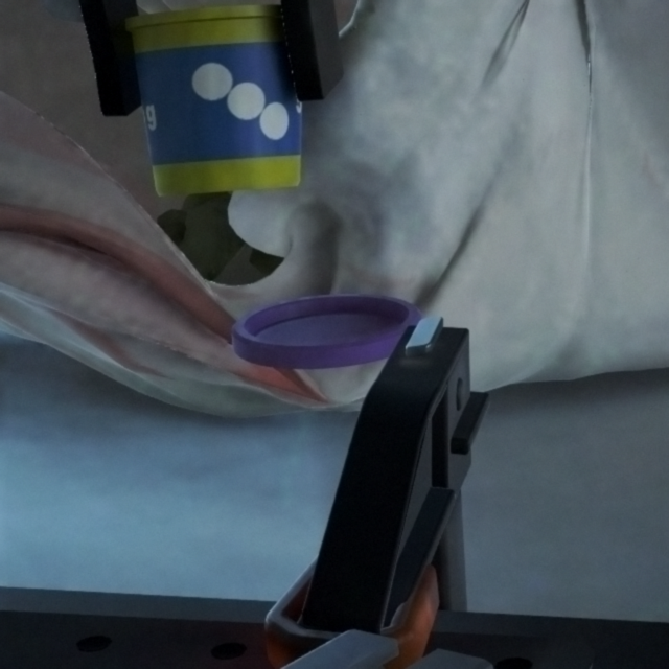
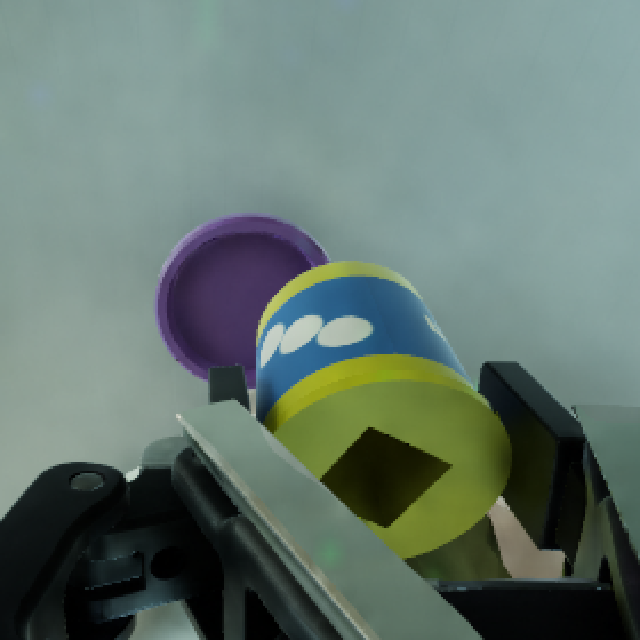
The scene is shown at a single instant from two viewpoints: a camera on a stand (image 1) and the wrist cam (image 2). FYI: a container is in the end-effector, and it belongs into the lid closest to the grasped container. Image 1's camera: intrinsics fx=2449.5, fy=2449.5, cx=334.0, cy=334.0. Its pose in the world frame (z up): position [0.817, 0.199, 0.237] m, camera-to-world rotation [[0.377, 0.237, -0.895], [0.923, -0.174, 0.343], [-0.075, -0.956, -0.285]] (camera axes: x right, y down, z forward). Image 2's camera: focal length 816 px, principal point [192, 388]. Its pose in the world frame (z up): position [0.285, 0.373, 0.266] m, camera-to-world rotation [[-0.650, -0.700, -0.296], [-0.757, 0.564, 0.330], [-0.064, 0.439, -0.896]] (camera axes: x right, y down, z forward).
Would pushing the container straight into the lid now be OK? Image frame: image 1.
No. Swing the container's rear end 13 degrees nearer to the camera, pivoting on its leading end. Shift the container 23.1 mm to the right and 1.0 mm further from the camera. Then slide it straight in.
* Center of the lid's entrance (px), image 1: [326, 318]
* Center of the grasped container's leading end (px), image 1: [228, 191]
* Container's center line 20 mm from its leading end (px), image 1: [222, 115]
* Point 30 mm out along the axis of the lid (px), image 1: [317, 211]
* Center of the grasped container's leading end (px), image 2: [339, 330]
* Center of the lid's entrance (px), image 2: [246, 308]
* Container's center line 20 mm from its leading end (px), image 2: [354, 384]
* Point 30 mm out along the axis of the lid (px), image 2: [245, 351]
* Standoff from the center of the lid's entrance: 37.6 mm
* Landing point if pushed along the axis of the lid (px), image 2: [326, 278]
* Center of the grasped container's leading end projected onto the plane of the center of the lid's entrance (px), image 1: [240, 327]
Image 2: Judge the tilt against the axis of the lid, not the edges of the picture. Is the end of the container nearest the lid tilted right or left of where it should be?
left
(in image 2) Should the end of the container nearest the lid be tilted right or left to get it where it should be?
right
